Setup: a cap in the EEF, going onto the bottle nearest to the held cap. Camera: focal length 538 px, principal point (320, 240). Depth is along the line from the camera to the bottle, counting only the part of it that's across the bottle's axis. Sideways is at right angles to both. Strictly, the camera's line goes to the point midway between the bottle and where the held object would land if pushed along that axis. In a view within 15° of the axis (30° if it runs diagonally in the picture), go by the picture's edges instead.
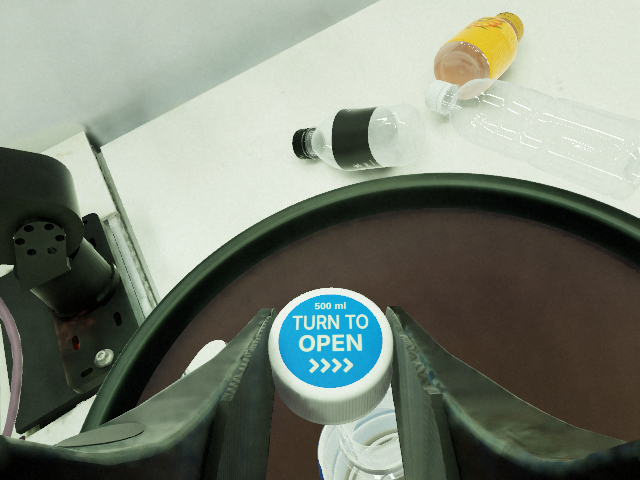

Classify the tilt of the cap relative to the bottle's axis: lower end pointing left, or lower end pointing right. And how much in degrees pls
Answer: 10° left
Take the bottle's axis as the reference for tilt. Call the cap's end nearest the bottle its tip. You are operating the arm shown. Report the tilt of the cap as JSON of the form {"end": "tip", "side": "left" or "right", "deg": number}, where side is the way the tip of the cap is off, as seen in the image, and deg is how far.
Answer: {"end": "tip", "side": "left", "deg": 10}
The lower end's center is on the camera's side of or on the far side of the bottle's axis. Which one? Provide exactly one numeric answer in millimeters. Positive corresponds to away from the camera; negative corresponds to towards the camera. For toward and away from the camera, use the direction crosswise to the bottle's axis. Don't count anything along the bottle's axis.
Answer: -4.4
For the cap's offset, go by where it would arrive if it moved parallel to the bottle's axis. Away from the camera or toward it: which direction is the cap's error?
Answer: Toward the camera.
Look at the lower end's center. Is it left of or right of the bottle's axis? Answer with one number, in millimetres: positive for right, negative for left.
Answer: -4.6
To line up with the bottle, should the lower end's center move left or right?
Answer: right
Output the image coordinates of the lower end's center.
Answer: (332, 365)
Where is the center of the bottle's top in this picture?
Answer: (371, 412)
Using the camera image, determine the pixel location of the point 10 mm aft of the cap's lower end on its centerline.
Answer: (330, 347)
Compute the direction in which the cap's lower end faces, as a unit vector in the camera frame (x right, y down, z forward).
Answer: [0.05, 0.62, 0.78]
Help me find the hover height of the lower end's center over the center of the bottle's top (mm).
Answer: 50.9
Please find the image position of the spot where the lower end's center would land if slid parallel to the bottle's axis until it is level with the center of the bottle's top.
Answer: (364, 430)
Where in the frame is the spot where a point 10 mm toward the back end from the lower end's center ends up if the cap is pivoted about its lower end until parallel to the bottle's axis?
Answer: (323, 348)
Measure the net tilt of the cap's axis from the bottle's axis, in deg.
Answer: 11
